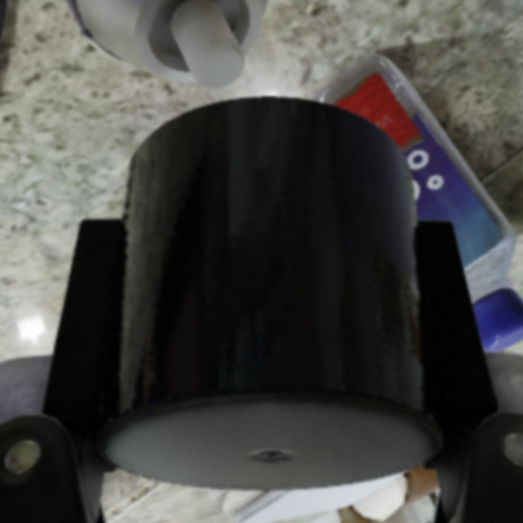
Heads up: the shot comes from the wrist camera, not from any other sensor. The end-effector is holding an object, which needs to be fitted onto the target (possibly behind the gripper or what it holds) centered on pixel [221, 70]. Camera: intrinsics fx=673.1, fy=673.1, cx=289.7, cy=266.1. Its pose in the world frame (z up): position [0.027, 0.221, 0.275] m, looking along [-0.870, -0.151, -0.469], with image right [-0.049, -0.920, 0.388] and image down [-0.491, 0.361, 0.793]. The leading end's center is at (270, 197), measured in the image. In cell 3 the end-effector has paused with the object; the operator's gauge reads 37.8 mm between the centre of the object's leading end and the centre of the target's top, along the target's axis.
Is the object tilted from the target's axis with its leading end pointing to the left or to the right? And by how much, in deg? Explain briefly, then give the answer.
Leading end at (270, 197)
30 mm back along its center line: (270, 347)
If it were straight, that would be at (338, 333)
The difference has a component of 66.1 px to the left
At about 6.13 px/mm, that's 66.1 / 6.13 = 10.8 mm
Its tail end leans asin(10.8 / 30) = 21° that way, so its leading end points to the right
Answer: Right, 21 deg
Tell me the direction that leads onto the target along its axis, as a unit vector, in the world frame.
[0.00, 0.00, -1.00]
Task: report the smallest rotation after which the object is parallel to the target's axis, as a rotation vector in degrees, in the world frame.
[22, -1, 0]
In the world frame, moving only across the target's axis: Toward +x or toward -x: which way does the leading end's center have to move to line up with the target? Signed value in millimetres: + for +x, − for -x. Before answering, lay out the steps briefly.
Move to the right ≈ 2.8 mm, along [0.21, -0.98, 0.00]
Move further from the camera ≈ 4.0 mm, along [-0.98, -0.21, 0.00]
x: 2.8 × 0.21 + 4.0 × -0.98 = -3.3 mm
Answer: -3.3
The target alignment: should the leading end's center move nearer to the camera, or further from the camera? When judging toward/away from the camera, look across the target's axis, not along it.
Further
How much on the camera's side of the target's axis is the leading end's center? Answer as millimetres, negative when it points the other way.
4.0
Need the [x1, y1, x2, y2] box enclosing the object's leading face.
[126, 95, 412, 267]
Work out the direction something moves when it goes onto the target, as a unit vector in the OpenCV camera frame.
[-0.39, -0.79, 0.47]
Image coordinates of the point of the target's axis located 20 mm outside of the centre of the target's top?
(254, 134)
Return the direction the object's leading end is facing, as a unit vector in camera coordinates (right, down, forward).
[-0.02, -0.86, 0.50]
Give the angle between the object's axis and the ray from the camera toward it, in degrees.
54 deg
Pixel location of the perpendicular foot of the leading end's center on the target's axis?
(288, 200)
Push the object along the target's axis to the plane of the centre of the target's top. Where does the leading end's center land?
(203, 63)
